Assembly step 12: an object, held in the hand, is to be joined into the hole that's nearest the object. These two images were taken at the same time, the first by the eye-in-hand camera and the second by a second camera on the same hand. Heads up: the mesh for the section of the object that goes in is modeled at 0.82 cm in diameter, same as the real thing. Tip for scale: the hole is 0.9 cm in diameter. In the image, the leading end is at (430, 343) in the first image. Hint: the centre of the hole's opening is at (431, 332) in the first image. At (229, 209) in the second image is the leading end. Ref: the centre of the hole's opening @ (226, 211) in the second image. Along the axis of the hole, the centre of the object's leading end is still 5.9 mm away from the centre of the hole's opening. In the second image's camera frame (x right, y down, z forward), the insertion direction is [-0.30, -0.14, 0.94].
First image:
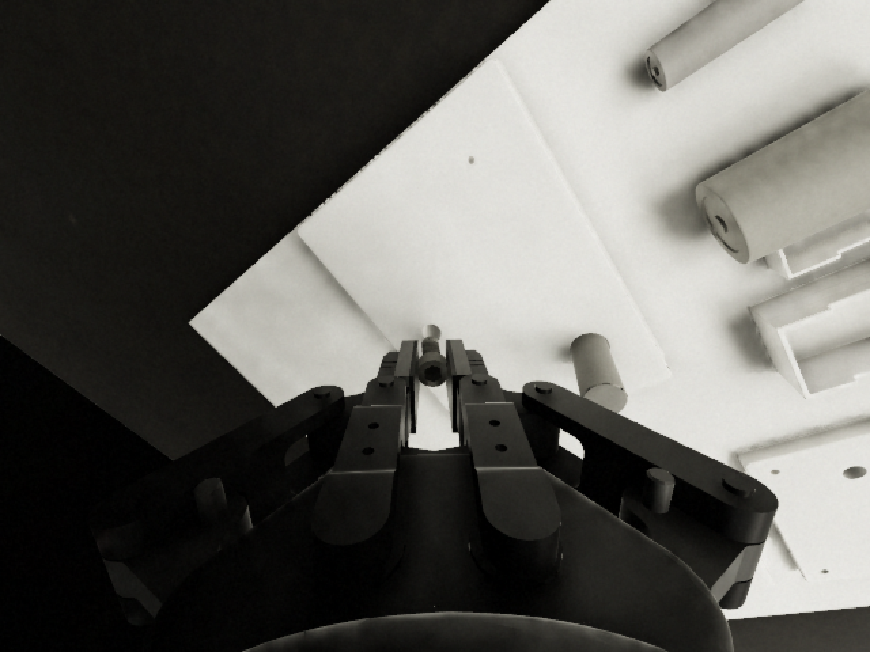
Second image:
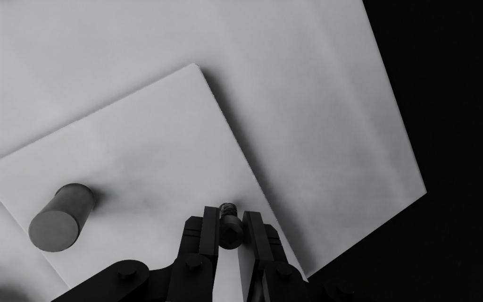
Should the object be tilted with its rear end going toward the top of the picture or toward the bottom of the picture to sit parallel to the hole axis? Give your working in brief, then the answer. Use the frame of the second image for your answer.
Leading end at (229, 209)
20 mm back along its center line: (229, 227)
If it were straight, that would be at (240, 223)
The difference has a component of 3.2 px toward the bottom of the picture
At about 2.11 px/mm, that's 3.2 / 2.11 = 1.5 mm
Its rear end leans asin(1.5 / 20) = 4° that way, so its leading end points toward the top of the picture
Answer: Up
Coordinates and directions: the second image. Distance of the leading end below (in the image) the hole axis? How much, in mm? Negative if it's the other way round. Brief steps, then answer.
Leading end at (229, 209), hole at (226, 211)
Gap along the axis ≈ 5.9 mm
Pushed straight in, it lands at (226, 206)
Its miss has a component of 5.0 px toward the top of the picture
Scale that way ≈ 1.8 px/mm
Offset = 5.0 / 1.8 = 2.8 mm
Answer: -2.8
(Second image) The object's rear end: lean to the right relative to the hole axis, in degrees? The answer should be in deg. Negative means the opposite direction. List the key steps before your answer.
Leading end at (229, 209)
20 mm back along its center line: (229, 227)
If it were straight, that would be at (240, 223)
The difference has a component of 10.8 px to the left
At about 2.13 px/mm, that's 10.8 / 2.13 = 5.1 mm
Its rear end leans asin(5.1 / 20) = 15° that way, so its leading end points to the right
Answer: -15
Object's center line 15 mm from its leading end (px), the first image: (431, 358)
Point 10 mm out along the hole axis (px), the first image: (427, 343)
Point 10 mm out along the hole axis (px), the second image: (231, 217)
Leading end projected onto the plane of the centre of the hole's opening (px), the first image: (432, 337)
